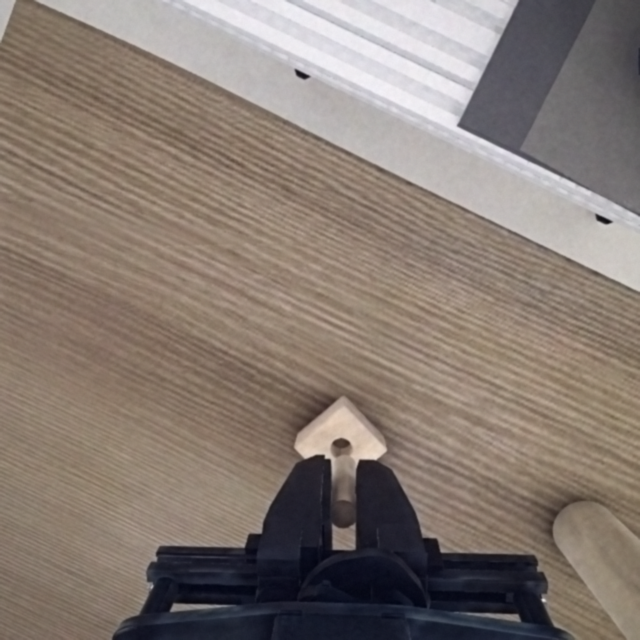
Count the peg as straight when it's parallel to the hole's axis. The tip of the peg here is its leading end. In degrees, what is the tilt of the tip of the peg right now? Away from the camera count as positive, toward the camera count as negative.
+4.9°

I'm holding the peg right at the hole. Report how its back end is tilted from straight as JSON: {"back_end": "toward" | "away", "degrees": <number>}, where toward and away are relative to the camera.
{"back_end": "toward", "degrees": 4.9}

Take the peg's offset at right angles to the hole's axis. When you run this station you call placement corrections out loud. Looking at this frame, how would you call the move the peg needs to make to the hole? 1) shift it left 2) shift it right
1

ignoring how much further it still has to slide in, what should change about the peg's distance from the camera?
make it farther

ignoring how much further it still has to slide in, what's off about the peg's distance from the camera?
it's too close
